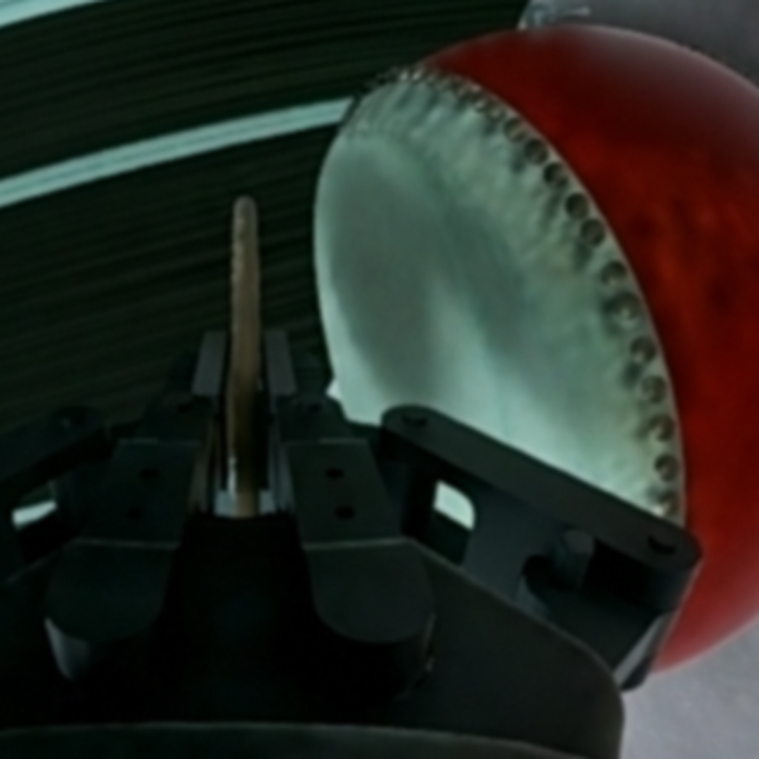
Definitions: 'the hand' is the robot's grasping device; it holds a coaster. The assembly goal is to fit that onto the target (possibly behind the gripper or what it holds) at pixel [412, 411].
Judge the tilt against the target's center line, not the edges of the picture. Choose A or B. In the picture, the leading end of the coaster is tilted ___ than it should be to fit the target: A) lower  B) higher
A
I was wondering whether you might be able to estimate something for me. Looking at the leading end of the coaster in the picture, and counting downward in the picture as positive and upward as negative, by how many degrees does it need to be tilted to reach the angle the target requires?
-16.5°
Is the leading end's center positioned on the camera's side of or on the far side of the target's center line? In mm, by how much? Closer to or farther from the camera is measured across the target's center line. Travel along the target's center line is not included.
Can't tell exactly from this view: somewhere between 12.0 mm to the camera's side and 1.0 mm to the camera's side. A closer look or another angle would help.
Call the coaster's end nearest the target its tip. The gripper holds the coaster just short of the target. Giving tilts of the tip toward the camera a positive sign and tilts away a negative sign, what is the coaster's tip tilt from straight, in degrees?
+4.1°
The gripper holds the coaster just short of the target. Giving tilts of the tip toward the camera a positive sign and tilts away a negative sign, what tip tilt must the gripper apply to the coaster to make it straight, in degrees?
-4.1°
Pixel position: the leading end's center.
(254, 454)
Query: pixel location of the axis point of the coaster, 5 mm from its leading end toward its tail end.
(238, 454)
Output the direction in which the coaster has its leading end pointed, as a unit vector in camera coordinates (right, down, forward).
[1.00, -0.01, 0.02]
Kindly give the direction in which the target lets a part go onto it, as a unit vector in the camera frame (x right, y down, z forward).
[0.95, -0.27, 0.14]
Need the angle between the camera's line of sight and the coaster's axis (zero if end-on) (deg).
89.1°
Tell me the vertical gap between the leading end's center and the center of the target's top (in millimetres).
54.2 mm
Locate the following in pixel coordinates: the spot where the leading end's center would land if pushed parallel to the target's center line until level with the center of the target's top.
(412, 403)
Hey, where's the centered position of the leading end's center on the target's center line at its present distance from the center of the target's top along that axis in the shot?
(256, 461)
